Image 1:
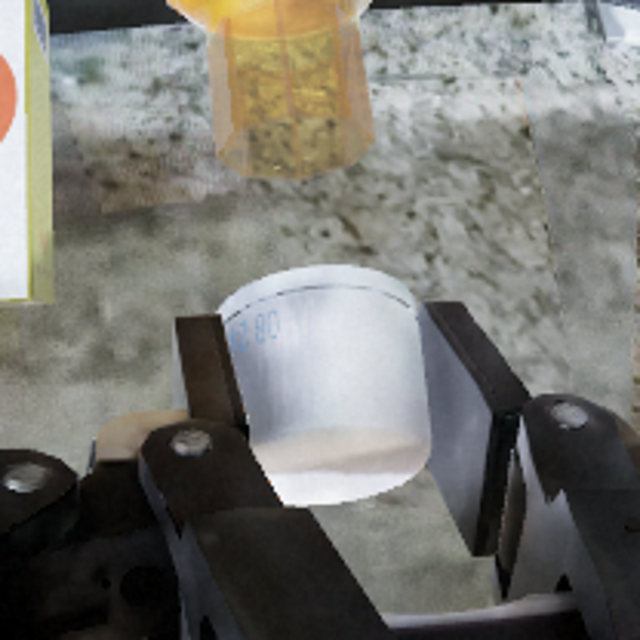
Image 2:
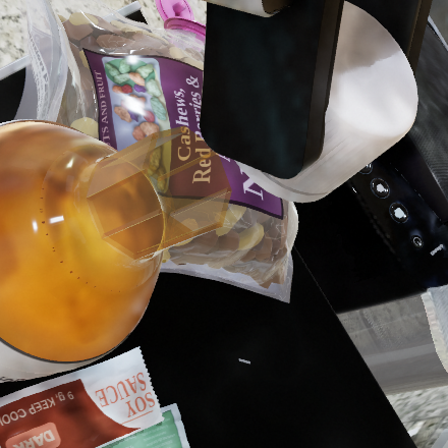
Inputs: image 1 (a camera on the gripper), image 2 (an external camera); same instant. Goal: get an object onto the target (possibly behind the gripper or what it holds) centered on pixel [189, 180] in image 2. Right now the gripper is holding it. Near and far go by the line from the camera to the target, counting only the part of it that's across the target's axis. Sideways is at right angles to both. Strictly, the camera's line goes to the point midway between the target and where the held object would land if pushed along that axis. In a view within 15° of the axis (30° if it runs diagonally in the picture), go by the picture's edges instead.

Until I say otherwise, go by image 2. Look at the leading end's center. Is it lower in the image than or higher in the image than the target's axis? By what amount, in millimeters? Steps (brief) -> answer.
Leading end at (281, 133), target at (189, 180)
Gap along the axis ≈ 28.8 mm
Pushed straight on, it lands at (186, 177)
Its miss has a component of 3.8 px up in the image
Scale that way ≈ 4.62 px/mm
Offset = 3.8 / 4.62 = 0.8 mm
Answer: Higher, 0.8 mm
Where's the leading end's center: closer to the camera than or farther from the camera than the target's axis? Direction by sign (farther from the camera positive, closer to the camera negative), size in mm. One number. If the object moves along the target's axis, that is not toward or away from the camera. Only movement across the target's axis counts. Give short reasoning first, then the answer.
Image 2: leading end at (281, 133), target at (189, 180)
Image 1: leading end at (314, 320), target at (295, 149)
Let g be the gap along the axis, d the offset away from image 2's camera, and s the offset downward in image 2
s ≈ -0.8 mm
In image 2 it looks 20.3 mm out along the axis: 0.72 g + 0.7 d = 20.3
In image 1 it looks -0.2 mm across the axis (right is positive): 0.96 d - 0.27 s = -0.2
Solving: g = 28.6 mm, d = -0.4 mm
Answer: -0.4
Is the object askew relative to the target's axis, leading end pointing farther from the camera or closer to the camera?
Farther
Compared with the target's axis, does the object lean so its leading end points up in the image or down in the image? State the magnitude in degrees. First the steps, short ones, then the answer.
Leading end at (281, 133)
20 mm back along its center line: (345, 76)
If it were straight, that would be at (360, 96)
The difference has a component of 23.5 px up in the image
At about 5.57 px/mm, that's 23.5 / 5.57 = 4.2 mm
Its tail end leans asin(4.2 / 20) = 12° that way, so its leading end points down in the image
Answer: Down, 12°
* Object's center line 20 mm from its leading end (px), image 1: (327, 442)
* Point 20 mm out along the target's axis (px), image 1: (310, 267)
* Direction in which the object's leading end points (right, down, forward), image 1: [0.00, -0.86, 0.52]
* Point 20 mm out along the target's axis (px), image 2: (253, 150)
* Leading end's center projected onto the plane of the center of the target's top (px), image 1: (294, 147)
